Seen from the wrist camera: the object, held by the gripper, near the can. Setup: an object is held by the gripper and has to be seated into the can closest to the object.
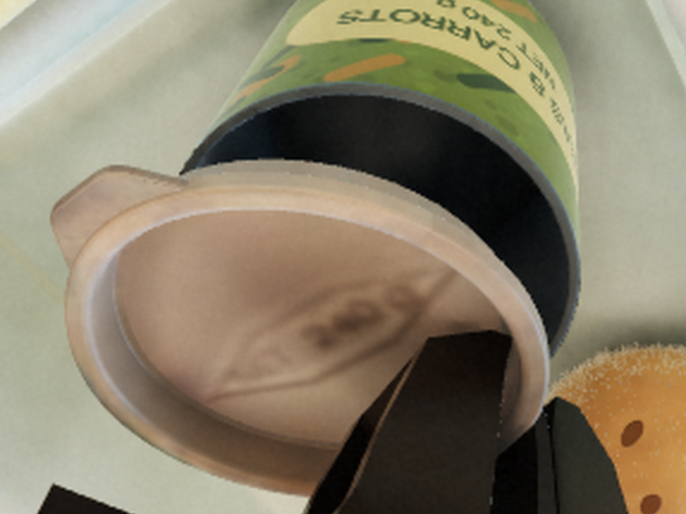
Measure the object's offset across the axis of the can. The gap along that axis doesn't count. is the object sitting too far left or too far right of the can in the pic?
too far left

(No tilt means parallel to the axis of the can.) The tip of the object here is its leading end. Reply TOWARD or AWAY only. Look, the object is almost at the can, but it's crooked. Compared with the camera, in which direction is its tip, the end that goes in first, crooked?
TOWARD

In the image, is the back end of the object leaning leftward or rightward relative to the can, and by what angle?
Rightward, 6°
